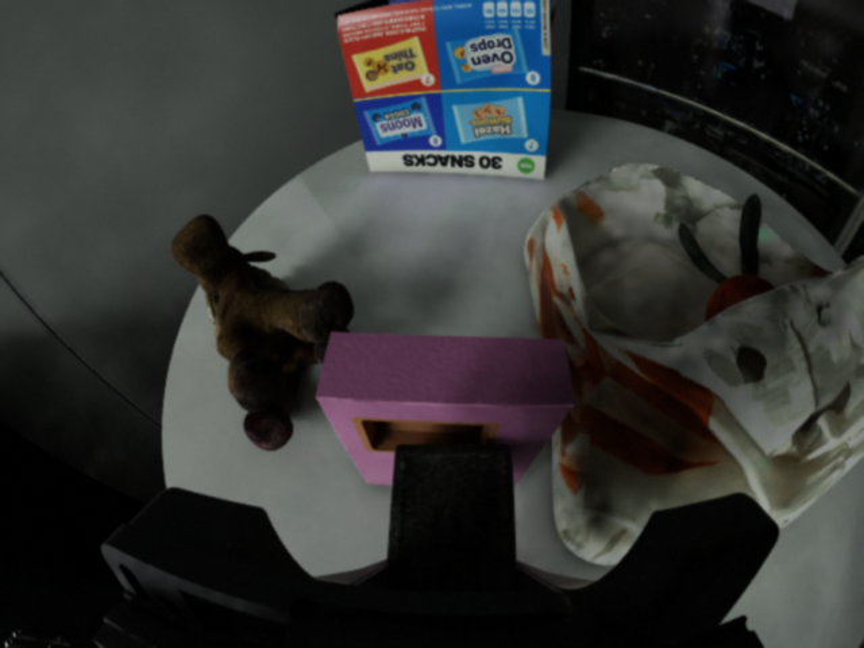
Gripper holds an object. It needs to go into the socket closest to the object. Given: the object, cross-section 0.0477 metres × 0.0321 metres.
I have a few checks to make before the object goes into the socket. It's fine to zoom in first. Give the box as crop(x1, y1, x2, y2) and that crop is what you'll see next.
crop(310, 370, 580, 640)
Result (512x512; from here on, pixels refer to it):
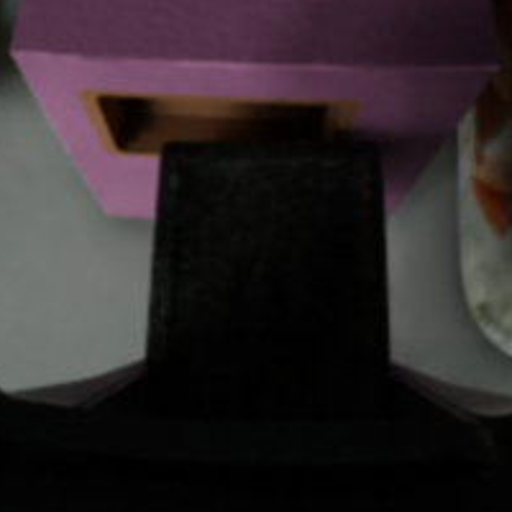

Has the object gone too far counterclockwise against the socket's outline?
Yes

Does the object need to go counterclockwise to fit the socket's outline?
No

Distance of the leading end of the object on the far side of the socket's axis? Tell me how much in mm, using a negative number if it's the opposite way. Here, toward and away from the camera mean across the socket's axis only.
9.3

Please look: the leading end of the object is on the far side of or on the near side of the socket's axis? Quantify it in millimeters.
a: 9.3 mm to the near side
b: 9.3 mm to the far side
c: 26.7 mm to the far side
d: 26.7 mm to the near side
b

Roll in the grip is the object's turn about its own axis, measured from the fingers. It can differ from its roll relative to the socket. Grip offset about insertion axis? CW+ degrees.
-2.4°

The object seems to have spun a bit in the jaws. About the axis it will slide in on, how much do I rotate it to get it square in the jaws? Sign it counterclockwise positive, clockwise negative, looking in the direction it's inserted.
-2.4°
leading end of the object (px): [272, 161]
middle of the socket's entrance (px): [219, 132]
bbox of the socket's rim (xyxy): [94, 94, 343, 160]
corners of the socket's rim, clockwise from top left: [94, 94], [343, 104], [324, 160], [118, 152]
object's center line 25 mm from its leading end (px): [271, 265]
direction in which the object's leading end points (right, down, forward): [0.03, -0.78, 0.62]
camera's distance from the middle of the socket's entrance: 16.1 cm
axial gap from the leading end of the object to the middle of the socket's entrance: 3.3 mm
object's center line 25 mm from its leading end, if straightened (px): [270, 265]
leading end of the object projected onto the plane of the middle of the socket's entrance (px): [272, 148]
